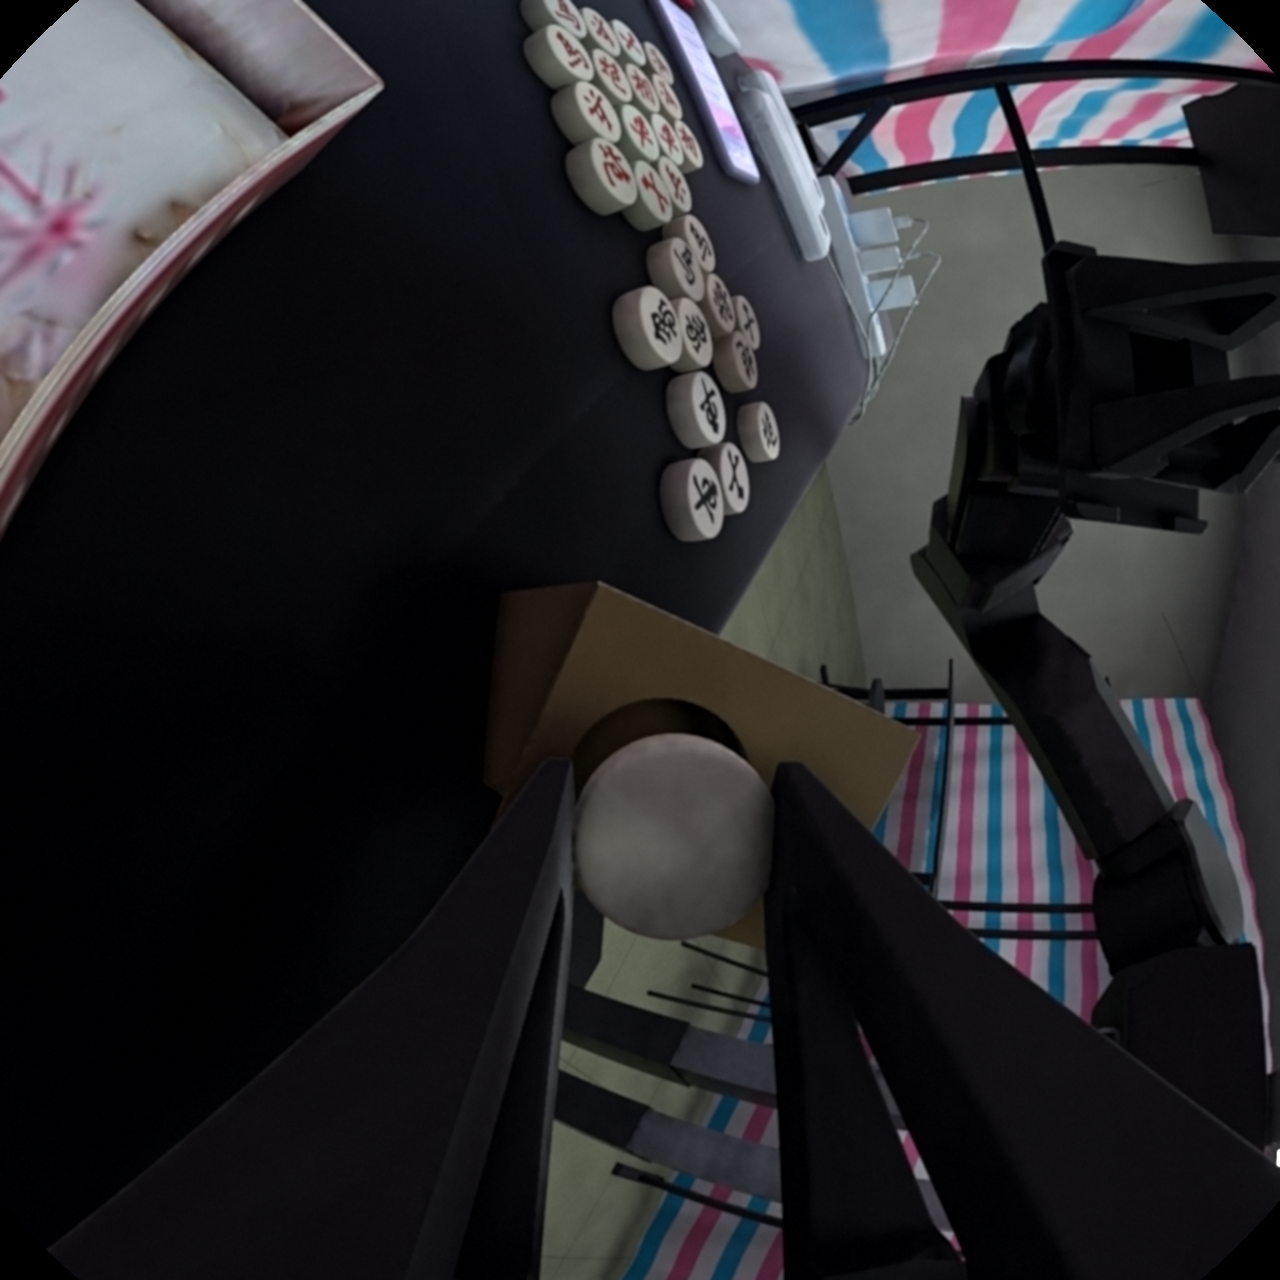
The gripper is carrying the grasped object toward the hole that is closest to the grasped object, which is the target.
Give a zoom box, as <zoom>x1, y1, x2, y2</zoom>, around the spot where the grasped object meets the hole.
<zoom>440, 570, 800, 930</zoom>
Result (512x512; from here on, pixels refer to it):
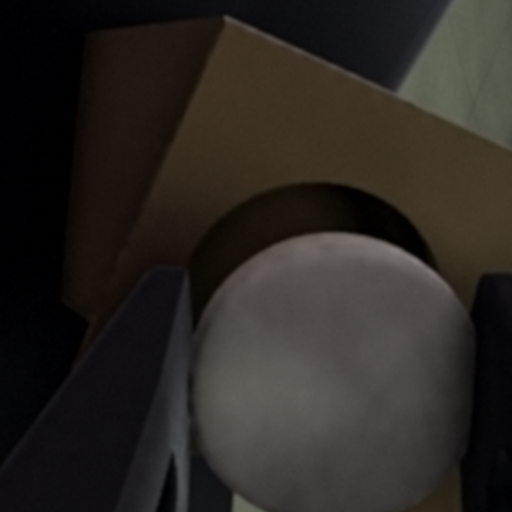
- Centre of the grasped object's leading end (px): (329, 364)
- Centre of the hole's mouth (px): (312, 312)
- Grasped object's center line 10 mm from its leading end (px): (337, 392)
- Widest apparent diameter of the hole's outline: 267 px
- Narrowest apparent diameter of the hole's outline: 246 px
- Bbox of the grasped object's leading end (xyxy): [195, 232, 461, 487]
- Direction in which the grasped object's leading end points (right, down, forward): [-0.01, 0.07, 1.00]
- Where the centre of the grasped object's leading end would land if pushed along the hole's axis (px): (324, 346)
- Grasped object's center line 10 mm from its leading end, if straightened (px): (343, 410)

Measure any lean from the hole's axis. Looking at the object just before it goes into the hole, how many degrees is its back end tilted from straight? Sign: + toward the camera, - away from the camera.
+10°

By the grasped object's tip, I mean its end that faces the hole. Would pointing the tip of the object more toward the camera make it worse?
No

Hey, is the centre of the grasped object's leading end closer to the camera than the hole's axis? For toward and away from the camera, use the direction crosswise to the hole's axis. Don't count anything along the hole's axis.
No
